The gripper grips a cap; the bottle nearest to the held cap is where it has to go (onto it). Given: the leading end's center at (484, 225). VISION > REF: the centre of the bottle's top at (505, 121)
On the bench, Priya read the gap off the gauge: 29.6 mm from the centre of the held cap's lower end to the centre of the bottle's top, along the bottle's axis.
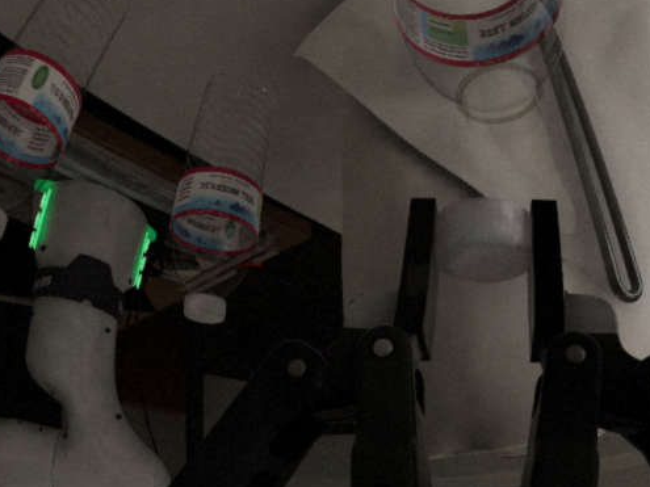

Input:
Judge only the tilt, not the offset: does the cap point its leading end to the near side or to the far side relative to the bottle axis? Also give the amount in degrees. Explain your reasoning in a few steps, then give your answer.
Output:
If it were straight, the cap would be seen about 64° from end-on
It's seen about 58° from end-on
Its back end leans 64 - 58 = 6° to the near side, so its leading end points to the far side
Answer: 6° to the far side
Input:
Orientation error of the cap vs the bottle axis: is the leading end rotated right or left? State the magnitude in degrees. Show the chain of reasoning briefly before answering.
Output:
Leading end at (484, 225)
10 mm back along its center line: (483, 257)
If it were straight, that would be at (488, 258)
The difference has a component of 4.9 px left
At about 3.73 px/mm, that's 4.9 / 3.73 = 1.3 mm
Its back end leans asin(1.3 / 10) = 7° that way, so its leading end points right
Answer: 7° right
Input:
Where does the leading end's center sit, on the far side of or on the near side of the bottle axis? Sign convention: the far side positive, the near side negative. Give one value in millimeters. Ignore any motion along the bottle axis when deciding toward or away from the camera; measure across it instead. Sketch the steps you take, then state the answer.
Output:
Leading end at (484, 225), bottle at (505, 121)
Gap along the axis ≈ 29.6 mm
Pushed straight on, it lands at (471, 141)
Its miss has a component of 13.7 px to the far side
Scale that way ≈ 2.0 px/mm
Offset = 13.7 / 2.0 = 6.8 mm
Answer: 6.8
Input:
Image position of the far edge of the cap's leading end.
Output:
(489, 250)
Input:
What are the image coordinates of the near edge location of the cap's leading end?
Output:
(477, 196)
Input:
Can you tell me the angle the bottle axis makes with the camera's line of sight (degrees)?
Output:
52
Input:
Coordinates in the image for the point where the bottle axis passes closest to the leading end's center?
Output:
(522, 207)
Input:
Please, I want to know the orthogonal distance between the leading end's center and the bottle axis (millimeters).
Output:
13.2
